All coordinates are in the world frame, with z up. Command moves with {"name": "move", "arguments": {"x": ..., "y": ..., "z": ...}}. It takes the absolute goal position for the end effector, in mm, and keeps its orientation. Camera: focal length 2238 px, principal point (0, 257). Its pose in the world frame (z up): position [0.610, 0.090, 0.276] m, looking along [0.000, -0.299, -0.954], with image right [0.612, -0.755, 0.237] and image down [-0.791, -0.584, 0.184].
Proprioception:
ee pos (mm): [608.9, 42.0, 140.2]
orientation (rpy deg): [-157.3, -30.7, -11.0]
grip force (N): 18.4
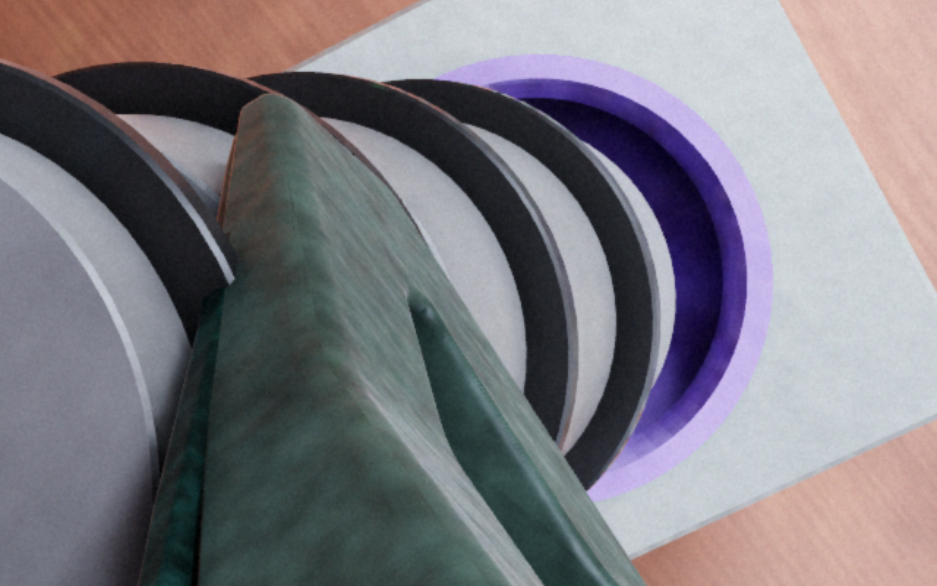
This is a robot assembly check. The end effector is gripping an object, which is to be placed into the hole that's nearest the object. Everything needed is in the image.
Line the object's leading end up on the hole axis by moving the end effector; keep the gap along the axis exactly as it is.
{"name": "move", "arguments": {"x": 612.8, "y": 40.1, "z": 141.8}}

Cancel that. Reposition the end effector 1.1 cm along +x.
{"name": "move", "arguments": {"x": 619.9, "y": 42.0, "z": 140.2}}
